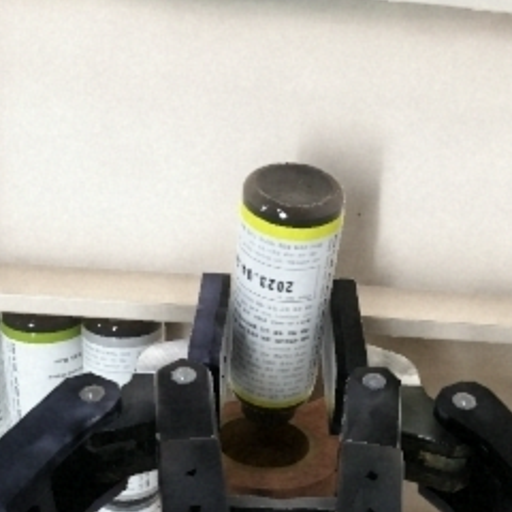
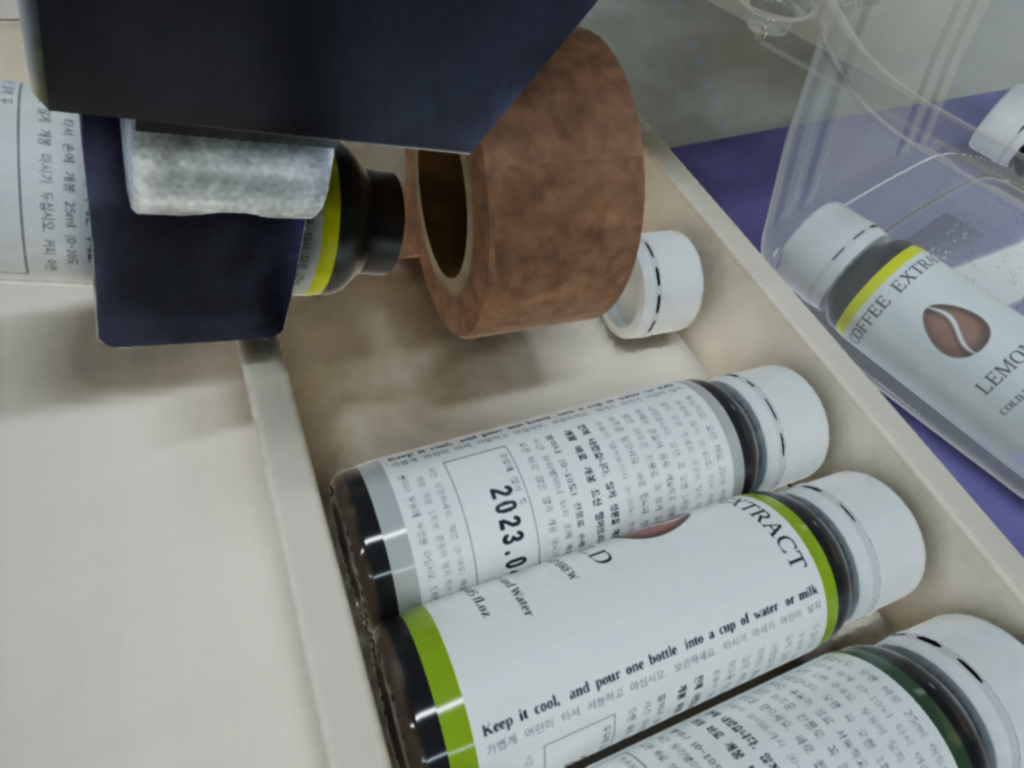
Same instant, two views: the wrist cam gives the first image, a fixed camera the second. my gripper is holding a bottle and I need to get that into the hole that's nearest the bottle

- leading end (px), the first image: (268, 405)
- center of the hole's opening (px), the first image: (262, 440)
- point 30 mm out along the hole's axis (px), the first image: (275, 344)
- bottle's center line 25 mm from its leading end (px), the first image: (276, 337)
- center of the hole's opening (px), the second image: (440, 193)
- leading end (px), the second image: (385, 223)
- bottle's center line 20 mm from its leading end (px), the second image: (252, 209)
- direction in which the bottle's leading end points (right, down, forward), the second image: [0.85, -0.02, 0.52]
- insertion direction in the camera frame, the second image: [0.93, -0.17, 0.32]
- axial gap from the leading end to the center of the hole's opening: 8 mm
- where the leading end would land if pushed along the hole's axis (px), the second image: (437, 218)
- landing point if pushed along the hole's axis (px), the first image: (265, 430)
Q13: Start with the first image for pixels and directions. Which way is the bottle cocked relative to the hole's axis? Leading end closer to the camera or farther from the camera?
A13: farther
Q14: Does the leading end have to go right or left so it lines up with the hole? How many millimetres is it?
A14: 0 mm
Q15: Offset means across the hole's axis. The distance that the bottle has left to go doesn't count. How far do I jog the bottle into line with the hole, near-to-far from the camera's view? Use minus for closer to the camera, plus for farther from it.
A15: -5 mm
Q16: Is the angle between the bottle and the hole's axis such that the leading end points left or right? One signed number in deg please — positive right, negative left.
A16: 0
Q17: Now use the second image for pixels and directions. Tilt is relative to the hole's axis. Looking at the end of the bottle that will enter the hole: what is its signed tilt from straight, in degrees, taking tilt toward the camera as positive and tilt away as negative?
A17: -10°
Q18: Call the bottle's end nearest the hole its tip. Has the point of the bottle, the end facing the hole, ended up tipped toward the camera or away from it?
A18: Away from it
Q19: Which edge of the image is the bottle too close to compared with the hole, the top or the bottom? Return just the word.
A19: bottom
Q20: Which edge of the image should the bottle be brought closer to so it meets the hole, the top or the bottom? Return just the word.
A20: top
